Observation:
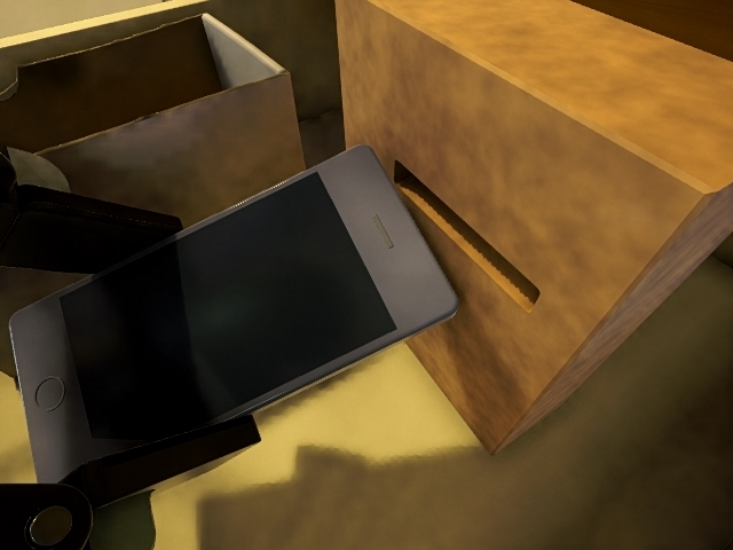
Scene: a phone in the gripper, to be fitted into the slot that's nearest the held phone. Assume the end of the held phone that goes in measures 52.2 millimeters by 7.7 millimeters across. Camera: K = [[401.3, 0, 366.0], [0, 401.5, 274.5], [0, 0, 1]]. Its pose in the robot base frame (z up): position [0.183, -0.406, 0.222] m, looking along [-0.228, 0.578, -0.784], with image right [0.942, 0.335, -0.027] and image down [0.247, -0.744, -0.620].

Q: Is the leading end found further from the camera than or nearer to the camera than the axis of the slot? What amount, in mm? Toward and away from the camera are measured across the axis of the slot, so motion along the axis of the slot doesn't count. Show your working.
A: Leading end at (413, 222), slot at (454, 227)
Gap along the axis ≈ 5.5 mm
Pushed straight in, it lands at (431, 214)
Its miss has a component of 16.1 px further from the camera
Scale that way ≈ 2.06 px/mm
Offset = 16.1 / 2.06 = 7.8 mm
Answer: 7.8 mm further
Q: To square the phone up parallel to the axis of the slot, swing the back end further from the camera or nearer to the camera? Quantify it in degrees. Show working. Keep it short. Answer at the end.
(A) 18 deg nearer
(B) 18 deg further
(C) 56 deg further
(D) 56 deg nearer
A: If it were straight, the phone would be seen about 63° from end-on
It's seen about 81° from end-on
Its back end leans 81 - 63 = 18° further from the camera, so its leading end points nearer to the camera
Answer: A
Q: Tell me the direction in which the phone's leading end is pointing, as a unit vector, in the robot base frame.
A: [0.74, 0.63, 0.25]
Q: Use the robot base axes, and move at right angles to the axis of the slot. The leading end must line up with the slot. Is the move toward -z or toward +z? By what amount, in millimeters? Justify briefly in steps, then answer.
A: Move toward the bottom of the picture ≈ 5.4 mm, along [0.62, -0.50, -0.60]
Move further from the camera ≈ -7.8 mm, along [-0.47, 0.38, -0.80]
z: 5.4 × -0.6 + -7.8 × -0.8 = 3.0 mm
Answer: 3.0 mm +z
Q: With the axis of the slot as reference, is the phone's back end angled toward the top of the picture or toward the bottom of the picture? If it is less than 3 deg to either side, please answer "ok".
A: ok
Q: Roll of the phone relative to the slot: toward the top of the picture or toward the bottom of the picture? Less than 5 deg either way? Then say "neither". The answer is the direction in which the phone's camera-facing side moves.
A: Down
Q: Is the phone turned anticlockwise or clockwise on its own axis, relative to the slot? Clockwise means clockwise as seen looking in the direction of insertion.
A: Clockwise
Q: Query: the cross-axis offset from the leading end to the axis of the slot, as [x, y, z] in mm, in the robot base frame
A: [7.0, -5.7, 3.0]
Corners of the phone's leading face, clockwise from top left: (370, 140), (463, 305), (460, 311), (374, 155)
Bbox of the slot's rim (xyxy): [393, 157, 541, 314]
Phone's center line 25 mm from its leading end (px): (327, 265)
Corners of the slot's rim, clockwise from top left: (394, 157), (541, 291), (529, 314), (393, 182)
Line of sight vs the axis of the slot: 58 deg
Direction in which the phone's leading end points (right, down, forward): [0.90, -0.44, 0.00]
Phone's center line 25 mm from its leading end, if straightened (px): (328, 262)
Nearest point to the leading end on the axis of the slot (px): (436, 236)
